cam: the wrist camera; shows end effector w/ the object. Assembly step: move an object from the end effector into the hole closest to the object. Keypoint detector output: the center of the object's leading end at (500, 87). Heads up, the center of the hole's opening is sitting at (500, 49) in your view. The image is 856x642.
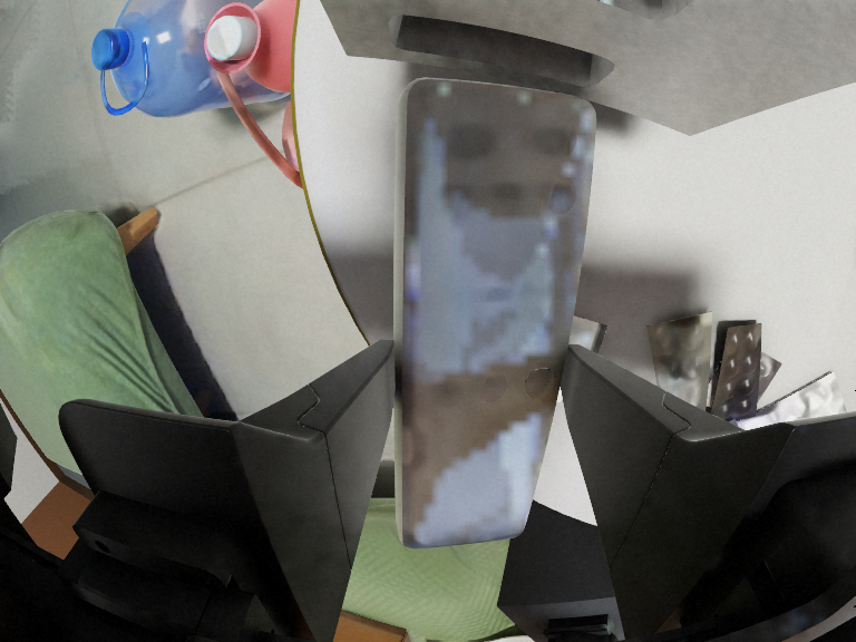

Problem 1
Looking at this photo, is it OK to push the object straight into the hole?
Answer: No. Tilt the object's back end 6.3° left and 12.8° towards the camera, pivoting on its leading end. Turn it 10.6° counterclockwise, as seen from its back end. Shift the object 1.2 mm left and 10.2 mm towards the camera. Then push it straight in.
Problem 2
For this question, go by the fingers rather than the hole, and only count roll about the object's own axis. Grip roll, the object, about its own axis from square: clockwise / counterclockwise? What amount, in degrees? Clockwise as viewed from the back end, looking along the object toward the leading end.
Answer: 11.3° clockwise
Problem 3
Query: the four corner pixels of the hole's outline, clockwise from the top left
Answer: (384, 12), (621, 63), (591, 90), (392, 49)
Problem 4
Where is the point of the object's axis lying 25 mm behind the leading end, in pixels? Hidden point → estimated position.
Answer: (493, 196)
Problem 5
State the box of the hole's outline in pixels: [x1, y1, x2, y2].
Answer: [384, 12, 621, 90]
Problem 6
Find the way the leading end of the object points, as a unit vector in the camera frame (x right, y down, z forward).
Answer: [0.04, -0.92, -0.39]
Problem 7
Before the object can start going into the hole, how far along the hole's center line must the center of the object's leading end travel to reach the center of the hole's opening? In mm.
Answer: 4.4 mm
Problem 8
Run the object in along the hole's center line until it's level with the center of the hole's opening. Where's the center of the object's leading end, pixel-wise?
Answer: (502, 70)
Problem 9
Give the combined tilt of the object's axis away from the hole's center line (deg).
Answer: 14.2
